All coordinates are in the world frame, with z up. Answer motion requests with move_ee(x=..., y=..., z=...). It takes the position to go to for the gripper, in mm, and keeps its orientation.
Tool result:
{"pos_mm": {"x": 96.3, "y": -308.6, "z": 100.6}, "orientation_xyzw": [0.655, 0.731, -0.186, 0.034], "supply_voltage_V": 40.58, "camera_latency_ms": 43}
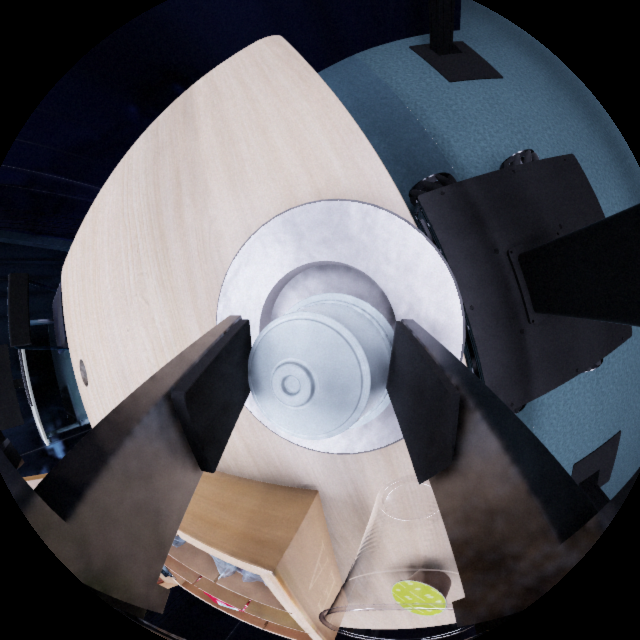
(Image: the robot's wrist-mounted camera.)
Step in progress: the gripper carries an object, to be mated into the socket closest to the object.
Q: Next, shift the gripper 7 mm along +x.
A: move_ee(x=103.3, y=-308.6, z=100.6)
